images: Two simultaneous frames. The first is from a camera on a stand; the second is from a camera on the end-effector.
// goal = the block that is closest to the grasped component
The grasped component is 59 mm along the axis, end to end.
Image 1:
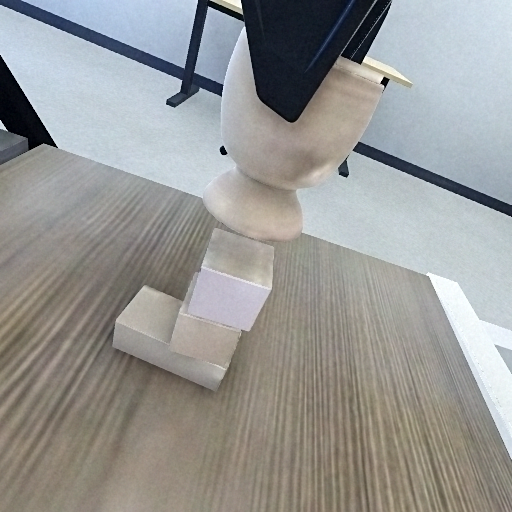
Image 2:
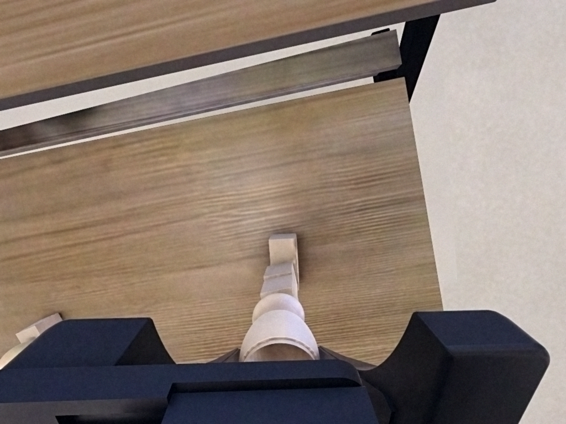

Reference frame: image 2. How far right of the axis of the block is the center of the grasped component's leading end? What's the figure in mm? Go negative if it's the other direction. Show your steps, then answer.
Leading end at [278, 317], block at [279, 306]
Gap along the axis ≈ 20.7 mm
Pushed straight on, it lands at [280, 303]
Its miss has a component of 0.5 px right
Scale that way ≈ 1.14 px/mm
Offset = 0.5 / 1.14 = 0.4 mm
Final answer: 0.4

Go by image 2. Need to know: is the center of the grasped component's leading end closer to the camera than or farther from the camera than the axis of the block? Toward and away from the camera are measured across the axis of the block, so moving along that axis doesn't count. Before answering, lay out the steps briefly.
Image 2: leading end at [278, 317], block at [279, 306]
Image 1: leading end at [252, 212], block at [242, 255]
Let g be the gap along the axis, d the offset away from image 2's camera, and s the offset to the right in image 2
s ≈ 0.4 mm
In image 2 it looks 8.0 mm out along the axis: 0.5 g + 0.87 d = 8.0
In image 1 it looks 17.2 mm out along the axis: 0.8 g - 0.13 d + 0.58 s = 17.2
Solving: g = 20.8 mm, d = -2.7 mm
Final answer: Closer

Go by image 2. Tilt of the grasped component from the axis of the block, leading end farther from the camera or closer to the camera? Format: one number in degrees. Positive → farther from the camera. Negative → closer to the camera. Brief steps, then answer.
Leading end at [278, 317]
30 mm back along its center line: [279, 342]
If it were straight, that would be at [275, 343]
The difference has a component of 1.2 px closer to the camera
At about 1.37 px/mm, that's 1.2 / 1.37 = 0.9 mm
Its rear end leans asin(0.9 / 30) = 2° that way, so its leading end points farther from the camera
Final answer: 2
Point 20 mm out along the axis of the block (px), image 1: [257, 217]
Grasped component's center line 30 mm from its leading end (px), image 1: [281, 138]
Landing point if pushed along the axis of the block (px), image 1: [237, 251]
